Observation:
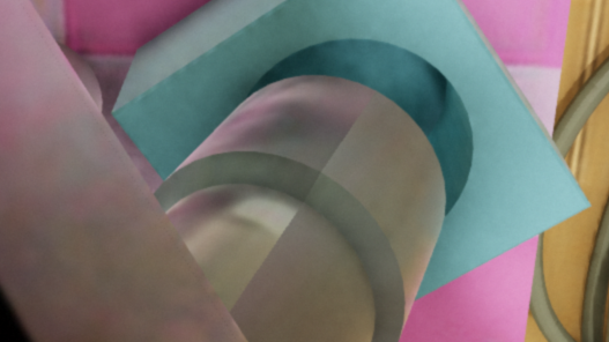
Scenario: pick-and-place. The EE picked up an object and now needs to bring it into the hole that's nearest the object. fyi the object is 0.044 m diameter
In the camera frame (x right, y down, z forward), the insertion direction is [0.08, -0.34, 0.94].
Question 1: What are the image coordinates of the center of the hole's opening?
(351, 151)
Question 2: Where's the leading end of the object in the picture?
(325, 187)
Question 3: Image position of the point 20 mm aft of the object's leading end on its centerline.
(294, 235)
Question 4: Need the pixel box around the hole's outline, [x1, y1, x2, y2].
[232, 39, 472, 256]
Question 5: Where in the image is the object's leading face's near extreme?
(314, 74)
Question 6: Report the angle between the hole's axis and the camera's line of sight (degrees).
25
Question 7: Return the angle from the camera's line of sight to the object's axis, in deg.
29
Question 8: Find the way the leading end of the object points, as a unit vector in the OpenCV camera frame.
[0.38, -0.30, 0.88]
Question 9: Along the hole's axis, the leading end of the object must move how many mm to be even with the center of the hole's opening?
14.0 mm
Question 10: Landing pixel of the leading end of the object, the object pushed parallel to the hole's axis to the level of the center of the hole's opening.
(322, 155)
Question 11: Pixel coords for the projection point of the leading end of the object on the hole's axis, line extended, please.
(355, 183)
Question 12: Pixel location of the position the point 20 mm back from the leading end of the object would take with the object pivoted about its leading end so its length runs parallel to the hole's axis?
(329, 241)
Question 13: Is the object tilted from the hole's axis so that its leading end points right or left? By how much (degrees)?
17° right
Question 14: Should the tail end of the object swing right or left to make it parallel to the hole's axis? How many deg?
17° right
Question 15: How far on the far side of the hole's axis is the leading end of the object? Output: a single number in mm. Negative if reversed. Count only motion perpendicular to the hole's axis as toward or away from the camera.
0.3
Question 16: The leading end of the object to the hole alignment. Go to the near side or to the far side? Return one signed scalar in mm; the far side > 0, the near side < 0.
-0.3
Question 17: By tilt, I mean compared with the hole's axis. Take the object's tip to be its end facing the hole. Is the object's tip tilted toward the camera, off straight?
No.
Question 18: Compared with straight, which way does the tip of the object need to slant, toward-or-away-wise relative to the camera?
Toward the camera
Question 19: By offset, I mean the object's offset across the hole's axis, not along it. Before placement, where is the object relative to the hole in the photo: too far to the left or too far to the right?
It's too far to the left.
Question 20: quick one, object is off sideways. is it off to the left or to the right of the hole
to the left
